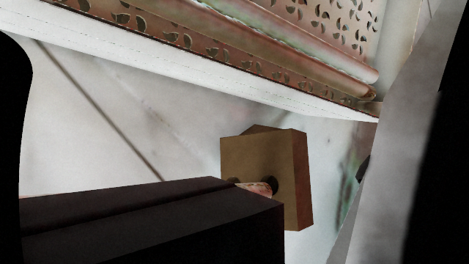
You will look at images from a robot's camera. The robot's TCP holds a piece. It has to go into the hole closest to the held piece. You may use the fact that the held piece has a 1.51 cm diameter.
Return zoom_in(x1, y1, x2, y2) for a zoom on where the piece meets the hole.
zoom_in(240, 150, 340, 250)
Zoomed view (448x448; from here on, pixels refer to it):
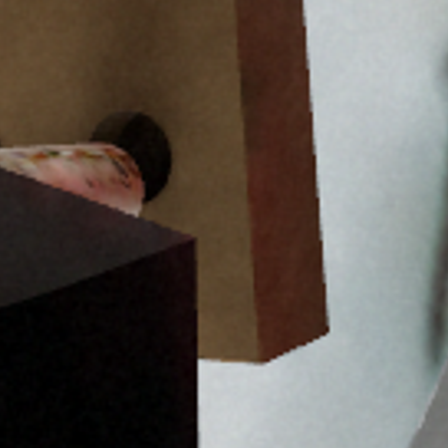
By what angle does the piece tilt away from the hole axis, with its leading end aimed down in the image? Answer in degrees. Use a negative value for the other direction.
0
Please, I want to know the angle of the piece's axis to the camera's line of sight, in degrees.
27
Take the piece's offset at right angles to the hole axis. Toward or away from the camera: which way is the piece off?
Away from the camera
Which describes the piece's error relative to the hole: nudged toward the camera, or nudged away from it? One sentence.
It's nudged away from the camera.
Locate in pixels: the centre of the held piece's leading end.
x=103, y=189
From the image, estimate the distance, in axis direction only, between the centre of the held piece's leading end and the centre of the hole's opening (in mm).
8
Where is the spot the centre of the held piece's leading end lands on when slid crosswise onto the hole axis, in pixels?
x=108, y=159
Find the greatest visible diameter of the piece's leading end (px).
92
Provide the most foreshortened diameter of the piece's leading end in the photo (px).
80
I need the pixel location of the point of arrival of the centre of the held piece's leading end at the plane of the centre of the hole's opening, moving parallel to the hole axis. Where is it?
x=124, y=186
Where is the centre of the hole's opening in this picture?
x=128, y=157
